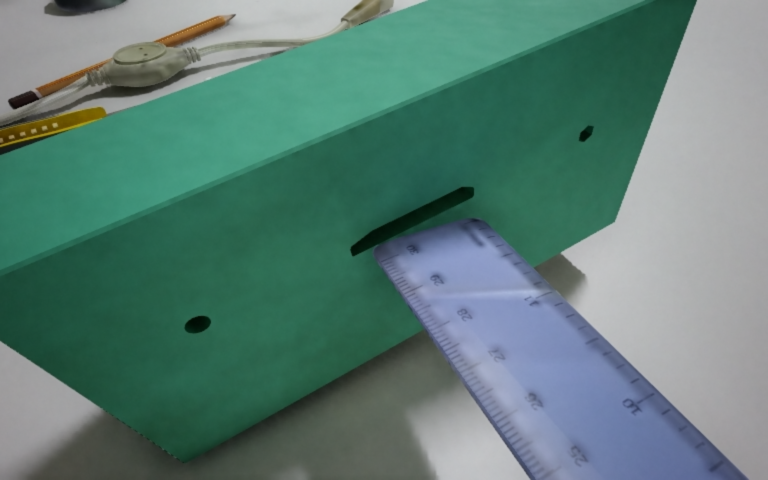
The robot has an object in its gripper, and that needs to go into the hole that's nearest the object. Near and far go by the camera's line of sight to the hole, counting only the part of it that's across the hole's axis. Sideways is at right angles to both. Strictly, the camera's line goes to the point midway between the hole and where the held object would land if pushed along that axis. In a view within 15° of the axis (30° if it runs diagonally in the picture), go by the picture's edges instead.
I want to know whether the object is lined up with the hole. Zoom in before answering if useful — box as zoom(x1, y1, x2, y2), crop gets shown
zoom(210, 70, 590, 450)
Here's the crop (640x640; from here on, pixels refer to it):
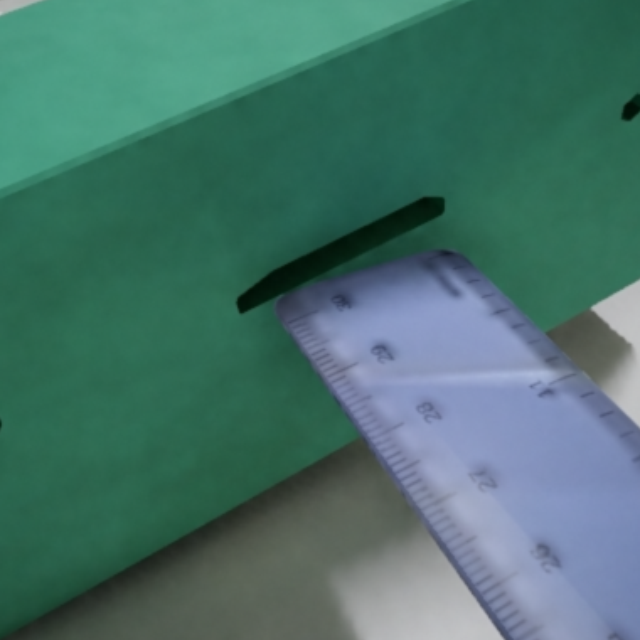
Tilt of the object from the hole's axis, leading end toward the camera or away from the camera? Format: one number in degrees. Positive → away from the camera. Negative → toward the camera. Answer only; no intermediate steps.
1
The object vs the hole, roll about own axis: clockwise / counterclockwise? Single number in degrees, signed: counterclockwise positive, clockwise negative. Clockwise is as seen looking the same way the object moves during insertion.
-12
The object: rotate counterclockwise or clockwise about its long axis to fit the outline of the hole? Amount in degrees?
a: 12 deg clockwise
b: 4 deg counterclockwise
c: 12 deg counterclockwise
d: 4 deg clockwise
c
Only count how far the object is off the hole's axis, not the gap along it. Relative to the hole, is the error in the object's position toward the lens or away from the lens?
Away from the lens
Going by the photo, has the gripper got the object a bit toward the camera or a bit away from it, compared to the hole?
A bit away from the camera, 3.5 mm.
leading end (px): (362,270)
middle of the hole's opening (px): (344,249)
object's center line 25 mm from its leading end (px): (469,393)
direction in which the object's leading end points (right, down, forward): [-0.47, -0.62, 0.64]
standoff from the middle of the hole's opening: 2.2 mm
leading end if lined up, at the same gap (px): (352,258)
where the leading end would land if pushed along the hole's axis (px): (354,261)
